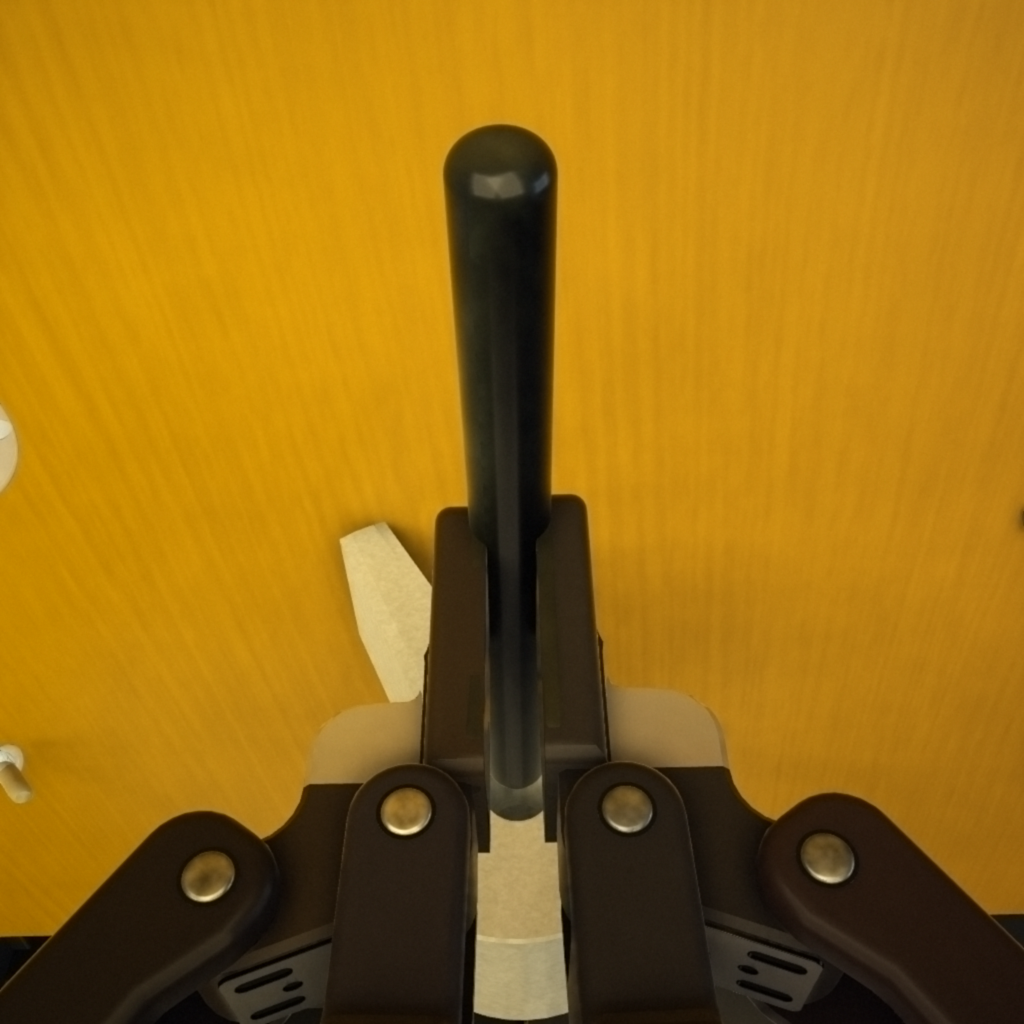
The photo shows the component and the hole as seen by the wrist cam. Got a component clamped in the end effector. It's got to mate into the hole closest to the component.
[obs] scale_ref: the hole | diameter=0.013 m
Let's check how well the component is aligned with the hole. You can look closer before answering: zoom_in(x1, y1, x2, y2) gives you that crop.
zoom_in(310, 580, 750, 1020)
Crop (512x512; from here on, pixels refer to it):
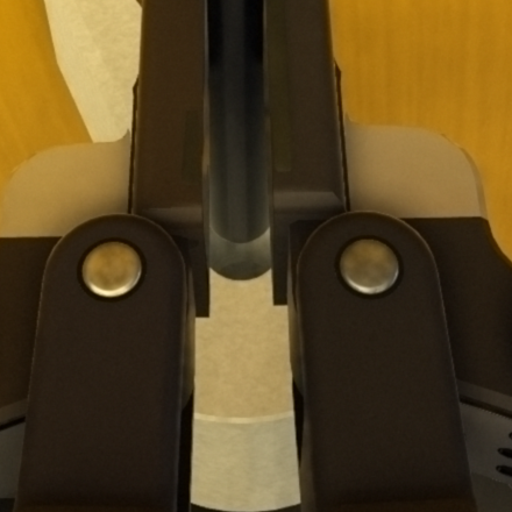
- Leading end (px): (240, 218)
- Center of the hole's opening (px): (241, 244)
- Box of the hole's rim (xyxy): [202, 210, 280, 280]
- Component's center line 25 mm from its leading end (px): (238, 137)
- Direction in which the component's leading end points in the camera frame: [0.01, 0.61, 0.79]
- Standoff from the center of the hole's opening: 2.3 cm
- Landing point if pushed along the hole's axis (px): (244, 292)
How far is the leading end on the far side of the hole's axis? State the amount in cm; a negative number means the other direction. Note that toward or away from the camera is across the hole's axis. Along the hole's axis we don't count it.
-0.9
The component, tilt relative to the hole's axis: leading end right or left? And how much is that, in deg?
1 degree left
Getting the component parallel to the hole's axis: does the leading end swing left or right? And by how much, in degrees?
1 degree right
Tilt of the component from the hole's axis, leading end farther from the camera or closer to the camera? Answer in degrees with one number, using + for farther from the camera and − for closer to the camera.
+6
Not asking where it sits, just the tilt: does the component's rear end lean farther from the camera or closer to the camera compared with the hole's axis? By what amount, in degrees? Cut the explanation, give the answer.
6 degrees closer
